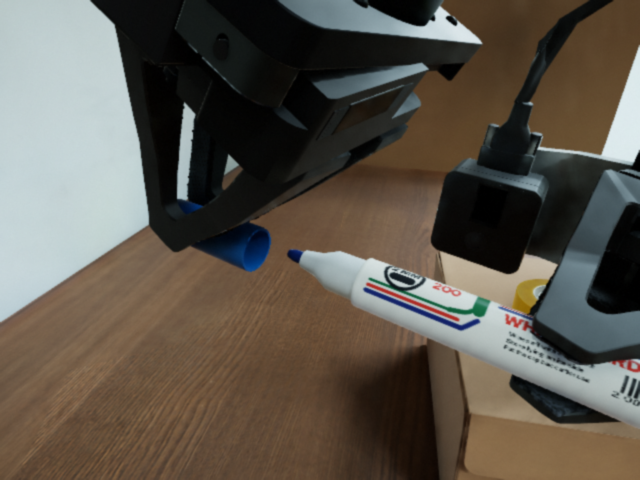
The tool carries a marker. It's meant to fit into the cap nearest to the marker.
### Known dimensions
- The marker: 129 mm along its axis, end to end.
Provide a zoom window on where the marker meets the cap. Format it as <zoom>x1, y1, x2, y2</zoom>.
<zoom>210, 170, 380, 340</zoom>
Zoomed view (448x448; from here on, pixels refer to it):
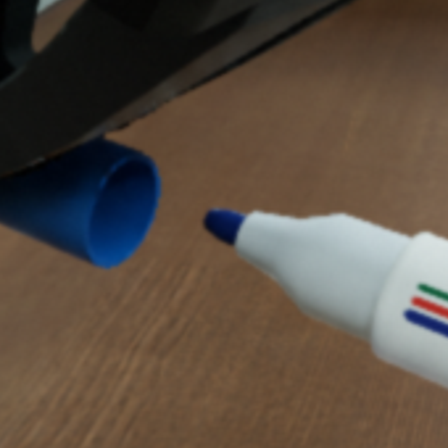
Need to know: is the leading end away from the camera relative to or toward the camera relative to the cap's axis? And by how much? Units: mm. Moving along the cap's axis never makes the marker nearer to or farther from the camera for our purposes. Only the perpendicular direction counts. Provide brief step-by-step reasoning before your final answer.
Leading end at x=204, y=217, cap at x=123, y=210
Gap along the axis ≈ 9.1 mm
Pushed straight in, it lands at x=146, y=194
Its miss has a component of 15.2 px away from the camera
Scale that way ≈ 4.19 px/mm
Offset = 15.2 / 4.19 = 3.6 mm
So: Away, 3.6 mm
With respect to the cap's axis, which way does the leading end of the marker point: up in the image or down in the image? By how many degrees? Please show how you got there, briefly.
Leading end at x=204, y=217
30 mm back along its center line: x=421, y=302
If it were straight, that would be at x=421, y=300
The difference has a component of 2.1 px down in the image
At about 8.8 px/mm, that's 2.1 / 8.8 = 0.2 mm
Its rear end leans asin(0.2 / 30) = 0° that way
So: 0°
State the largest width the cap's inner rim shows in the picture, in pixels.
108 px
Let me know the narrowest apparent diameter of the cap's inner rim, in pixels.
58 px
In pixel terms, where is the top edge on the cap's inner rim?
x=143, y=160
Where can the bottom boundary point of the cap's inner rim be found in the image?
x=103, y=261
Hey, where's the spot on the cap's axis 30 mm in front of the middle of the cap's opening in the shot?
x=332, y=293
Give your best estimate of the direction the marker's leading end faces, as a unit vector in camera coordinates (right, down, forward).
[-0.85, -0.31, 0.42]
